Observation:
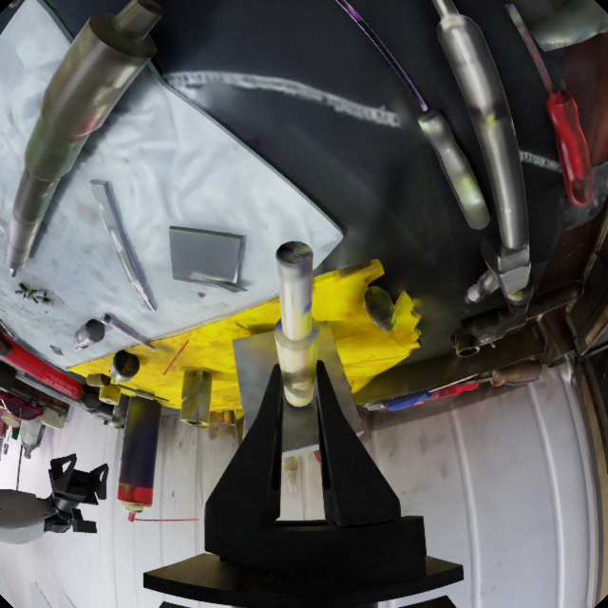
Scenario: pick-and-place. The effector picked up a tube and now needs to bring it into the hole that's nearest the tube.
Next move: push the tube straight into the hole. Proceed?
Yes. It's lined up and straight, so push it straight in.

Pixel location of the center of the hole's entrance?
(299, 396)

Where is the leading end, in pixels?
(299, 393)

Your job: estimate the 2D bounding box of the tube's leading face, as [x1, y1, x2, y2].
[285, 380, 313, 407]

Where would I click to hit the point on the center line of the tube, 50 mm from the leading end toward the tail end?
(298, 360)

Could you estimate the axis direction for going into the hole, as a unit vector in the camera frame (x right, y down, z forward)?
[-0.02, 0.57, 0.82]

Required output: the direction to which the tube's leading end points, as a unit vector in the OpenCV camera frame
[0.00, 0.58, 0.81]

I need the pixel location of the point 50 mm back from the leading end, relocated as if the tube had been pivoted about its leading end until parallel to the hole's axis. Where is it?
(299, 361)

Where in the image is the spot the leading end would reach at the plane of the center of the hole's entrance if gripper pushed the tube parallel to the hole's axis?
(299, 396)

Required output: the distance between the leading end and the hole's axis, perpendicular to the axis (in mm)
0.3 mm
